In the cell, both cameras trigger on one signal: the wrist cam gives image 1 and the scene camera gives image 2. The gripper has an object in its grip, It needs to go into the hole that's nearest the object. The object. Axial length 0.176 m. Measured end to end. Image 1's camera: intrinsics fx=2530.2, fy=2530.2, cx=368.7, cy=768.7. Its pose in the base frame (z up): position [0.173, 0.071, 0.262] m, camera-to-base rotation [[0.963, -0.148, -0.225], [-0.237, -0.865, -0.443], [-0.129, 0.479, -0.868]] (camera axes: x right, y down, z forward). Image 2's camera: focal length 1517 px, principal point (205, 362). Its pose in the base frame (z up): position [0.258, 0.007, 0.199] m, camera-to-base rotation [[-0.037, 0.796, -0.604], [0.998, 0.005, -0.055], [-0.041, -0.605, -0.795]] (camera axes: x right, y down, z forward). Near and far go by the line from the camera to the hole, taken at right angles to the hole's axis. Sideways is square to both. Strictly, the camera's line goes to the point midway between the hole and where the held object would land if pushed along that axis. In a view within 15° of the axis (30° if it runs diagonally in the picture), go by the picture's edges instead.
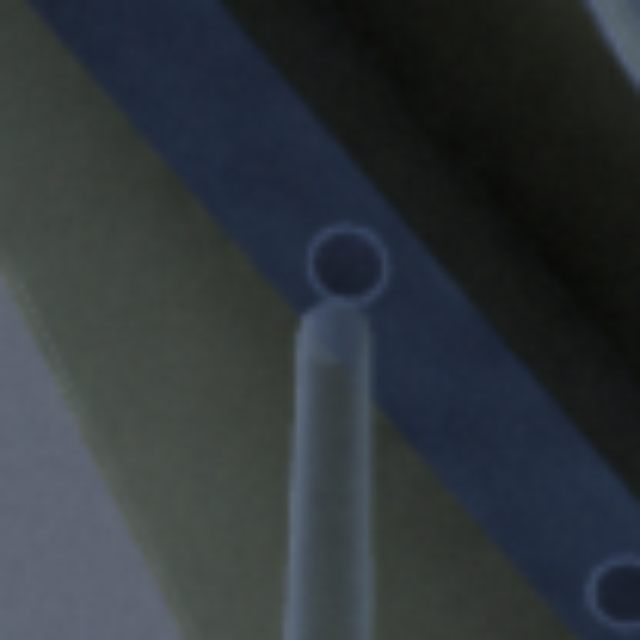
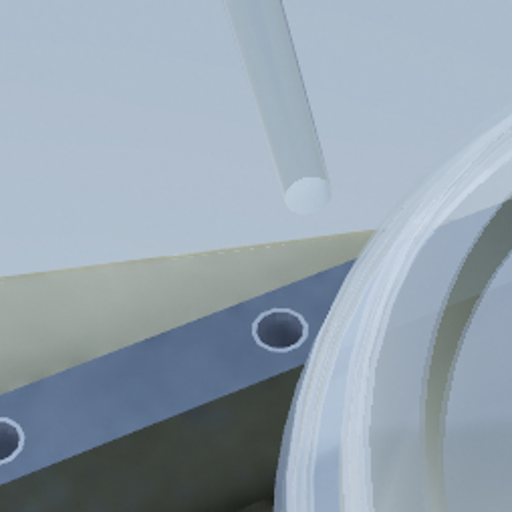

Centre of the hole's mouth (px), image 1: (347, 265)
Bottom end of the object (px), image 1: (334, 332)
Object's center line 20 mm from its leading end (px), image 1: (332, 459)
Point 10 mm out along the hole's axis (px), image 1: (332, 298)
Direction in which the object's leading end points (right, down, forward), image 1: [0.00, -0.62, 0.78]
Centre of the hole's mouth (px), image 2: (280, 329)
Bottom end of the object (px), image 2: (308, 195)
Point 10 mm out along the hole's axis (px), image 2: (279, 284)
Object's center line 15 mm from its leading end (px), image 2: (285, 115)
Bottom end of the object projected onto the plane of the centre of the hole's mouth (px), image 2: (305, 353)
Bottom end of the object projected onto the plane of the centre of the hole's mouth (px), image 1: (382, 220)

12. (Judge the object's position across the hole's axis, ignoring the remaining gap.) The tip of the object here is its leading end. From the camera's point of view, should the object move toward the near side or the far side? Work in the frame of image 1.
Toward the far side.

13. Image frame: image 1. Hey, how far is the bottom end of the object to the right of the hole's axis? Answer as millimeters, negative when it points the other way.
1.3

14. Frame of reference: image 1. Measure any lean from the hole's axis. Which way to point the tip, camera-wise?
Away from the camera.

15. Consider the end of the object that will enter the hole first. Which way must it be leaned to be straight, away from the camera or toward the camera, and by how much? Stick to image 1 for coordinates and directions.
Away from the camera, 6°

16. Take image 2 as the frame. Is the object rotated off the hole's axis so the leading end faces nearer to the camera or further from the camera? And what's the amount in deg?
5° further
